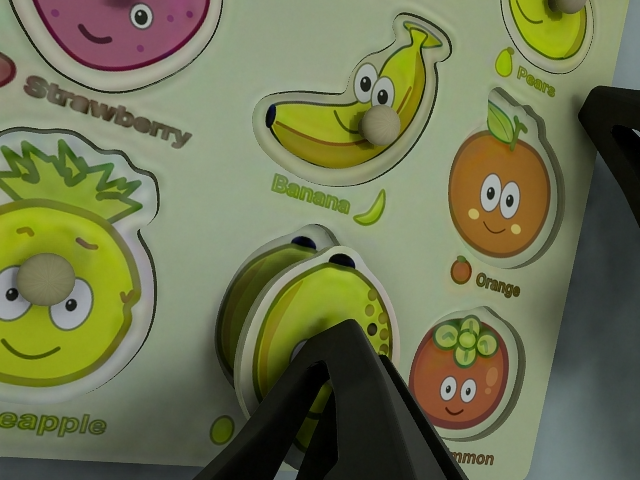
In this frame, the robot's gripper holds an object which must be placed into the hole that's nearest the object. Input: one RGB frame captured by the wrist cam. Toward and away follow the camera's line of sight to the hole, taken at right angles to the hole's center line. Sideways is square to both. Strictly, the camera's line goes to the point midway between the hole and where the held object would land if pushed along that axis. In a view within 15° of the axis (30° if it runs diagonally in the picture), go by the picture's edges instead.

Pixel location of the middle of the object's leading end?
(319, 356)
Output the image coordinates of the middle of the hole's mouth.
(297, 323)
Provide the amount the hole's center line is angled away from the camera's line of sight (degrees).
29°
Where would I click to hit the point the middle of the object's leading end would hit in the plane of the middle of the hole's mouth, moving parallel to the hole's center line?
(287, 341)
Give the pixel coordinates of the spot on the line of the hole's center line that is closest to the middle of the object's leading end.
(329, 336)
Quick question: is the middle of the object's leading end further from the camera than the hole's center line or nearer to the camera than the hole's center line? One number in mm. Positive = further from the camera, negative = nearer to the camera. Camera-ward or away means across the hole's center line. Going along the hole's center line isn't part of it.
-1
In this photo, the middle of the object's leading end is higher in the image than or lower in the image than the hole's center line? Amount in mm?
lower, 6 mm
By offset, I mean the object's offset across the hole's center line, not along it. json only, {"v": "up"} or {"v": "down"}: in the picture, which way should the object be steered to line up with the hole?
{"v": "up"}
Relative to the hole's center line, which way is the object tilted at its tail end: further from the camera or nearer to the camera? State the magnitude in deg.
further, 2°
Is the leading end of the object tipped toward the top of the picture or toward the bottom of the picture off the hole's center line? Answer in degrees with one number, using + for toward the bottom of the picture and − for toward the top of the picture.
5
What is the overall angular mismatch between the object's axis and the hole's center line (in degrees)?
6°
